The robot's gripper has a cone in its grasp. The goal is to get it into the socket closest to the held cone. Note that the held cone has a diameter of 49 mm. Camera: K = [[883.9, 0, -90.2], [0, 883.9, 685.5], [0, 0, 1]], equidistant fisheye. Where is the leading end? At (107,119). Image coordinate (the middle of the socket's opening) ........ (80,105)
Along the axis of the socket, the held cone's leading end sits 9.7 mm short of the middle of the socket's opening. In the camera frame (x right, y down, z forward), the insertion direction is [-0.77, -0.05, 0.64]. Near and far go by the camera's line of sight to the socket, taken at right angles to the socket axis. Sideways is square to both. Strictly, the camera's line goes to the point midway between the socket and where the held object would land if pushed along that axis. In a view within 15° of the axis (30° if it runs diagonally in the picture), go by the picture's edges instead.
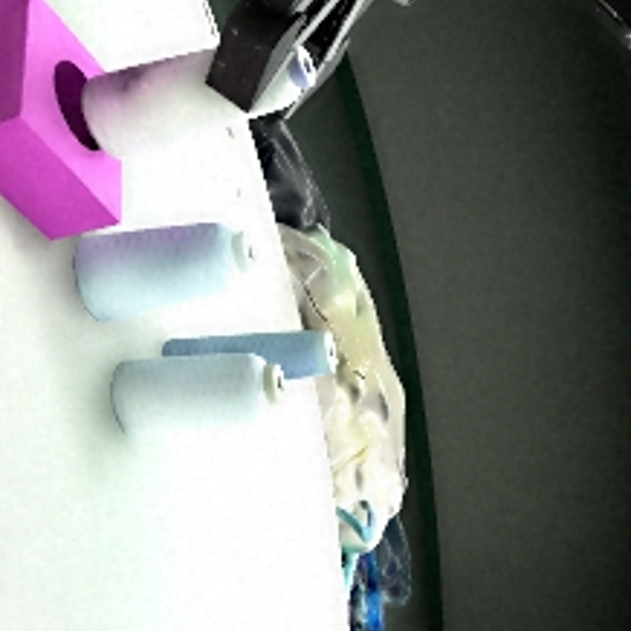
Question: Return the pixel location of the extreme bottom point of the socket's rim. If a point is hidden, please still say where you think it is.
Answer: (97,150)

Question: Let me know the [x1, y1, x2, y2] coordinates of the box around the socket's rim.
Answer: [53, 60, 105, 151]

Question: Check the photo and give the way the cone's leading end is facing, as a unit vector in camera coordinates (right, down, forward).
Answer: [-0.68, -0.11, 0.73]

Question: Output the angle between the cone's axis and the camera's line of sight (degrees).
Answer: 61 degrees

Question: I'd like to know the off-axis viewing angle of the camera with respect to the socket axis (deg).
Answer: 67 degrees

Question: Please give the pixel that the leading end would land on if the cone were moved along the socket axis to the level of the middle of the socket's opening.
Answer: (91,123)

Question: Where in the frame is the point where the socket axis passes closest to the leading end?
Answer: (96,100)

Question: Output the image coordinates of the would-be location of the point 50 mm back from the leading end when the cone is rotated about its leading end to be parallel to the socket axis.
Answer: (194,95)

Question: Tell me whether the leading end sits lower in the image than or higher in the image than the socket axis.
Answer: lower

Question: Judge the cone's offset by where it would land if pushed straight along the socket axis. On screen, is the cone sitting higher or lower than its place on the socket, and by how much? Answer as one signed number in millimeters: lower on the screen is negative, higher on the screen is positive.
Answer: -11.7 mm

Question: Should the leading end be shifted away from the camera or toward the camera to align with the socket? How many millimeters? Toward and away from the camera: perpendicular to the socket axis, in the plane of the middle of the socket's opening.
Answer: Unclear from this view: probably between 12.0 mm toward and 5.0 mm away. A closer look or another angle would help.

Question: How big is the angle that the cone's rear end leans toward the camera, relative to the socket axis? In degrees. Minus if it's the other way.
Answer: 8

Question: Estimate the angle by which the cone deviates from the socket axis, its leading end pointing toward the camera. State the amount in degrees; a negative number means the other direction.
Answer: -8
